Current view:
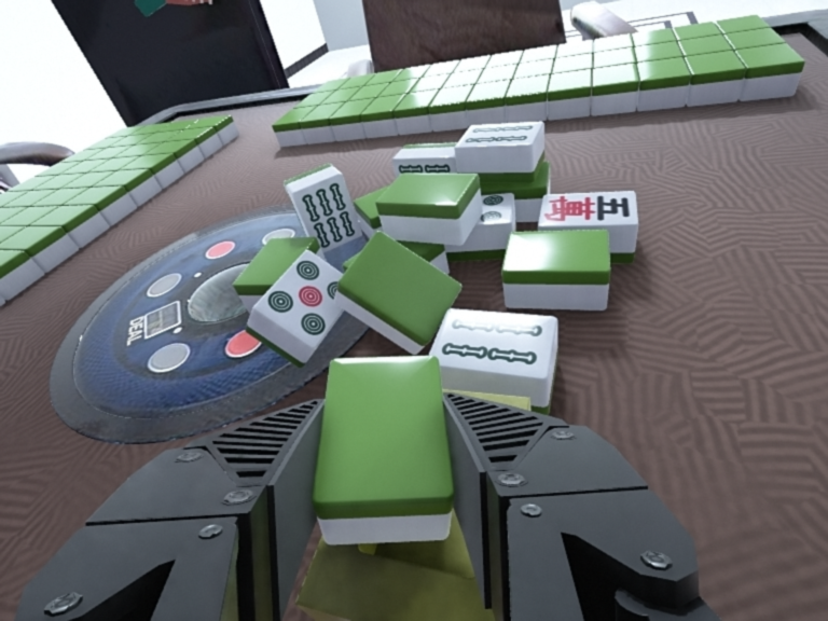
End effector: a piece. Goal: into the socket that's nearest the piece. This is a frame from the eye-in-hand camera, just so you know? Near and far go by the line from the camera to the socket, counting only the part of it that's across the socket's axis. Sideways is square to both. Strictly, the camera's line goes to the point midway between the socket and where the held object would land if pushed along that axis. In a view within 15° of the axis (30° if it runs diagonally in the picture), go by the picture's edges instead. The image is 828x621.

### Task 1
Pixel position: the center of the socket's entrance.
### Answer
(434, 481)

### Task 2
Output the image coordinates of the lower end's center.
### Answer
(387, 464)

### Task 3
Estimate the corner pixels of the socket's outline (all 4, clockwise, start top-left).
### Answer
(404, 410), (502, 421), (476, 579), (355, 550)

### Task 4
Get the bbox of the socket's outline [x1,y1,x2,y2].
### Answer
[355, 410, 502, 579]

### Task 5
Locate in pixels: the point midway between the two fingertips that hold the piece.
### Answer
(385, 437)

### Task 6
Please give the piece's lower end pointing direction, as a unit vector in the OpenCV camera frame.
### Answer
[0.00, 0.76, 0.65]

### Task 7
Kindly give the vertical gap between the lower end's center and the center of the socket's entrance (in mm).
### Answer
7.0 mm

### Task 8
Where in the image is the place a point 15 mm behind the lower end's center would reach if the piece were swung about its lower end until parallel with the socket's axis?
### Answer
(375, 438)

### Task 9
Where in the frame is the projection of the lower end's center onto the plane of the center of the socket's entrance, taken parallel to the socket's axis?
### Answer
(392, 474)

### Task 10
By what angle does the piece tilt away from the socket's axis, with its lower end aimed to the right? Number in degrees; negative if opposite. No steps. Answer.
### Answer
-11

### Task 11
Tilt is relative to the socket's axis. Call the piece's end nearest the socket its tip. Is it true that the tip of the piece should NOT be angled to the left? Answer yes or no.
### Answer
yes

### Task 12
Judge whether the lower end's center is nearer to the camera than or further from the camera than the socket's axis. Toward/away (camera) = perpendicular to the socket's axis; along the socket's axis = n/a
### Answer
further

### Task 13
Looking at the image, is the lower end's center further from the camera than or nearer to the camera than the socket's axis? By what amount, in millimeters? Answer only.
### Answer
further, 8.7 mm

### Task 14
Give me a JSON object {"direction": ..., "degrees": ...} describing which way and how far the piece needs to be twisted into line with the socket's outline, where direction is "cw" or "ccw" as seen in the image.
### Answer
{"direction": "cw", "degrees": 18}

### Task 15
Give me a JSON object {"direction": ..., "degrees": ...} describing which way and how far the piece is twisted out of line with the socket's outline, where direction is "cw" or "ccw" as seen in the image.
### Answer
{"direction": "ccw", "degrees": 18}
